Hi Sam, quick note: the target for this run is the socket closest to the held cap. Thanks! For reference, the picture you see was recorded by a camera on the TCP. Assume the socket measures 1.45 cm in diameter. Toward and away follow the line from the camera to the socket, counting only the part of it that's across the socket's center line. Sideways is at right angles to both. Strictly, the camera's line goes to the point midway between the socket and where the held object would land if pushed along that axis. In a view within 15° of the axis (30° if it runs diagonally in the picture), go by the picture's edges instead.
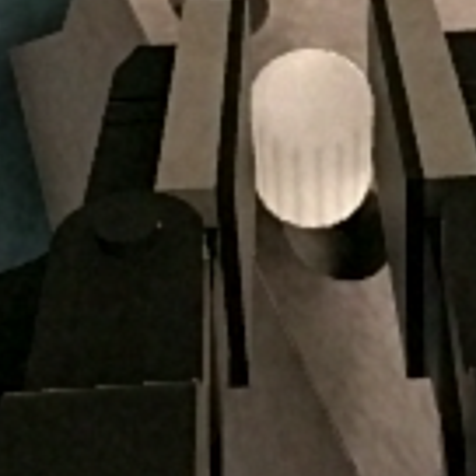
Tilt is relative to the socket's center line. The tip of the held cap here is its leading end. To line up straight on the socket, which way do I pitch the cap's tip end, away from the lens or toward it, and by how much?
Toward the lens, 11°
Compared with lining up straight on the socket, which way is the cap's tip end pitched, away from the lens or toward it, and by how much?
Away from the lens, 11°
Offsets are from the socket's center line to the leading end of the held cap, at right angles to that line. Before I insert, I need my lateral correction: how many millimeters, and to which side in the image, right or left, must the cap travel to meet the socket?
5.6 mm, right
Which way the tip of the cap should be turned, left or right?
It should be turned to the left.
